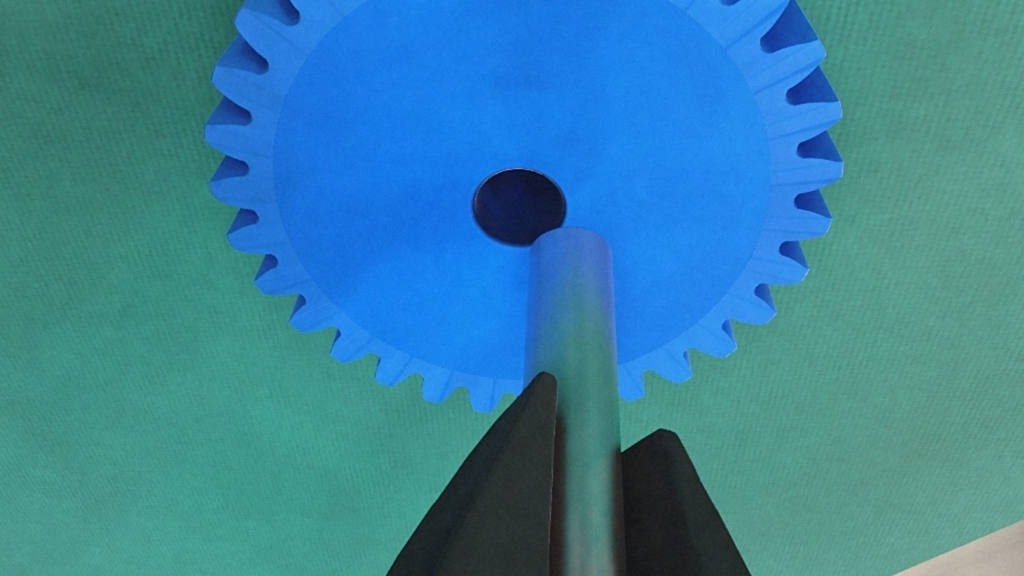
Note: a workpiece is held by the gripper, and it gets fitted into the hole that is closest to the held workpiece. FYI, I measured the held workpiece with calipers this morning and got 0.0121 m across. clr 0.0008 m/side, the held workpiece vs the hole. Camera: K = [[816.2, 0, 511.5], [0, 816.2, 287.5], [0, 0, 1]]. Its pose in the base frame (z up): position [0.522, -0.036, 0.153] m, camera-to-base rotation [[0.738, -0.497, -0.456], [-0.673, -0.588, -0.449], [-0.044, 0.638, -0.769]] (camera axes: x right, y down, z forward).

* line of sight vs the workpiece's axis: 47°

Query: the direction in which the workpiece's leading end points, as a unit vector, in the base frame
[0.11, 0.12, -0.99]

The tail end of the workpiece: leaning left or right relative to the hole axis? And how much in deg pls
0°
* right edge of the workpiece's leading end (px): (612, 255)
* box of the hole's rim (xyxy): [475, 171, 563, 244]
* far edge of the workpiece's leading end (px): (568, 282)

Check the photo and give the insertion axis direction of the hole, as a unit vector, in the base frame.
[0.00, 0.00, -1.00]
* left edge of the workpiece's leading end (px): (528, 253)

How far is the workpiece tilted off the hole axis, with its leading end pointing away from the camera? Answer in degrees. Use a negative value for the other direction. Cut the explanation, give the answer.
-9

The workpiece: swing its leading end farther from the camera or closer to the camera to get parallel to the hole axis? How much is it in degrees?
farther, 9°
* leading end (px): (570, 254)
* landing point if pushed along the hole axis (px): (569, 210)

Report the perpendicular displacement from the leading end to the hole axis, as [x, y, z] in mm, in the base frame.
[-5.9, 5.3, 0.0]
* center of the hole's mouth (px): (519, 209)
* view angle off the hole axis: 34°
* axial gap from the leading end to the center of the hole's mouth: 11.5 mm
